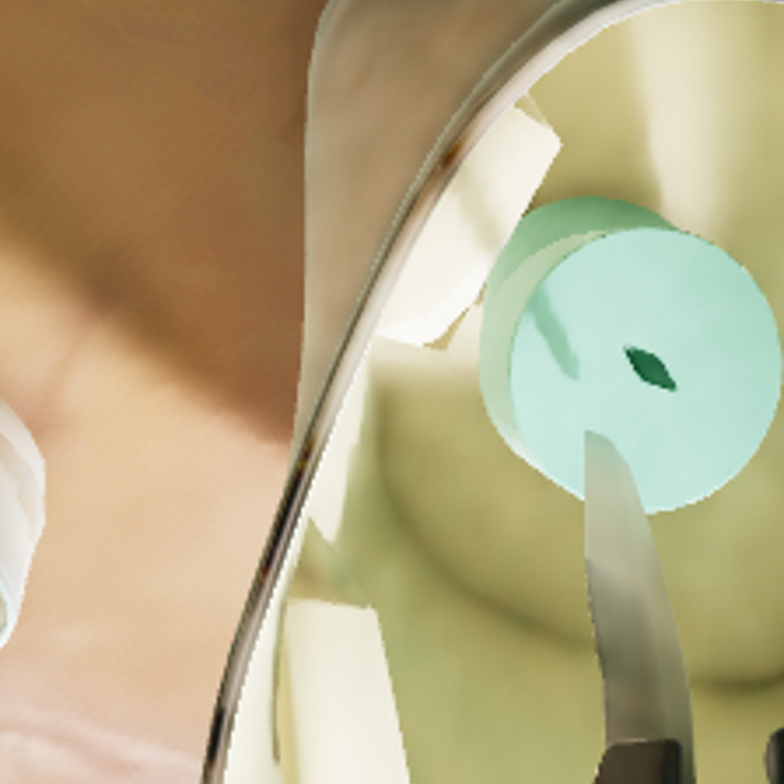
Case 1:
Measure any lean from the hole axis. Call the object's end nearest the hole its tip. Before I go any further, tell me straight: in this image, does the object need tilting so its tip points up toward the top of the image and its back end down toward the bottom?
No

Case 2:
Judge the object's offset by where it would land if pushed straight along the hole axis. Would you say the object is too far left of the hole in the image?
Yes

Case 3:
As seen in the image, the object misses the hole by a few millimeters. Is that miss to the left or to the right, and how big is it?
To the left, 9 mm

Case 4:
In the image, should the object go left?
No

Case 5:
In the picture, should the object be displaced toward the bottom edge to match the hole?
No

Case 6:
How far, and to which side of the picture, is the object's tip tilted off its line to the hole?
12° to the right
